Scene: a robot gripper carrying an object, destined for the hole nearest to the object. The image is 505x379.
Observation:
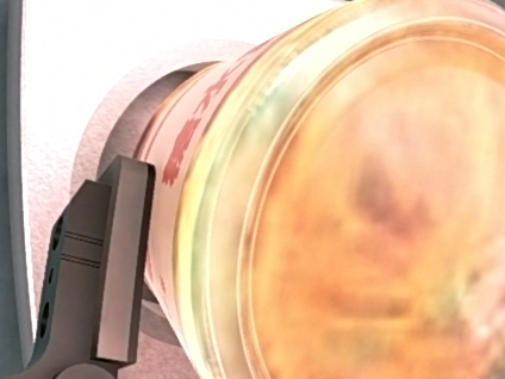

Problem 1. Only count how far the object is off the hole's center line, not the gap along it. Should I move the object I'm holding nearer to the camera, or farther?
I should move it farther.
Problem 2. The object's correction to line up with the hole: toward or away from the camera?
Away
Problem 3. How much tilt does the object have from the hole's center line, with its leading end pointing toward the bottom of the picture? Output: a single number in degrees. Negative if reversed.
-3
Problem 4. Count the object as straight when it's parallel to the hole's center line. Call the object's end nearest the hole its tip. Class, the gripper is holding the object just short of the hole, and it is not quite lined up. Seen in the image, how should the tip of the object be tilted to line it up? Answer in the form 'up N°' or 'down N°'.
down 3°
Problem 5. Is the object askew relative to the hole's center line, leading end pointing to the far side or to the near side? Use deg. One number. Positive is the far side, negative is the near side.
3
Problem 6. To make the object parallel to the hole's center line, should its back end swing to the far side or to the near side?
far side
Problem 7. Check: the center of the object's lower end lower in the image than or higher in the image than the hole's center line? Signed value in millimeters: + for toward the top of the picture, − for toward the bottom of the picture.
0.7
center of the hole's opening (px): [226, 196]
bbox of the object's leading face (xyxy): [123, 55, 381, 337]
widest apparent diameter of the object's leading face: 286 px
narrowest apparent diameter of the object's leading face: 253 px
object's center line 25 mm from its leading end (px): [316, 216]
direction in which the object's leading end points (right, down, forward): [-0.48, -0.15, 0.87]
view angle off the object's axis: 28°
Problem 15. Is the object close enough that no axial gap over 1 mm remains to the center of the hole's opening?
no
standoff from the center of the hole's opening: 36.8 mm
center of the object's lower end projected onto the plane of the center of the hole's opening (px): [205, 190]
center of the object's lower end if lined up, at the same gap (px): [289, 207]
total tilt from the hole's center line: 5°
